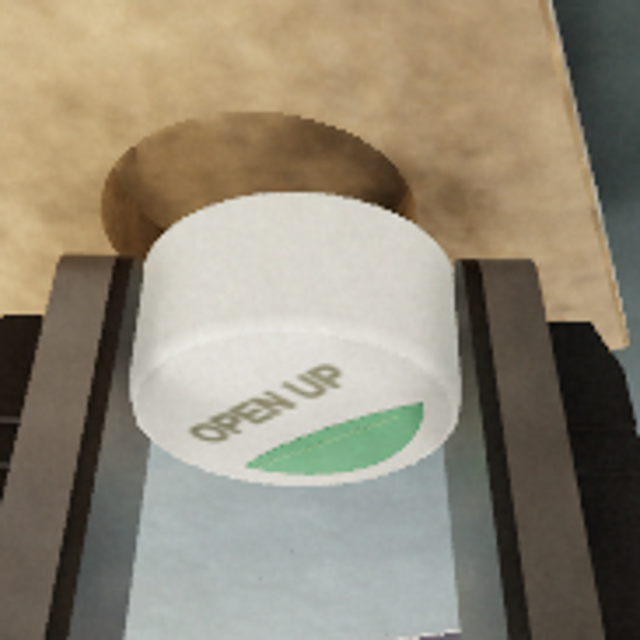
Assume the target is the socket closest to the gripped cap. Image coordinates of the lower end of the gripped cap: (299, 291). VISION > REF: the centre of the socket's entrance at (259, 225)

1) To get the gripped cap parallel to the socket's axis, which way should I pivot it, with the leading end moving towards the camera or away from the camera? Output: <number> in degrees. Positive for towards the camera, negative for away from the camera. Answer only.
-1

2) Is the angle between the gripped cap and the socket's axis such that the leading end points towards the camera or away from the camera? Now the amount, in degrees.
1° towards
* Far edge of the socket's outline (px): (256, 315)
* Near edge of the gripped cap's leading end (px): (307, 190)
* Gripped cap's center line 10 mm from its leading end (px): (295, 380)
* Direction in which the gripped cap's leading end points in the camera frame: [0.02, -0.77, 0.64]
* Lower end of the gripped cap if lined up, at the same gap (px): (254, 293)
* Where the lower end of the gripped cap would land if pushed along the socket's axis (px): (301, 223)
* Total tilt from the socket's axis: 1°
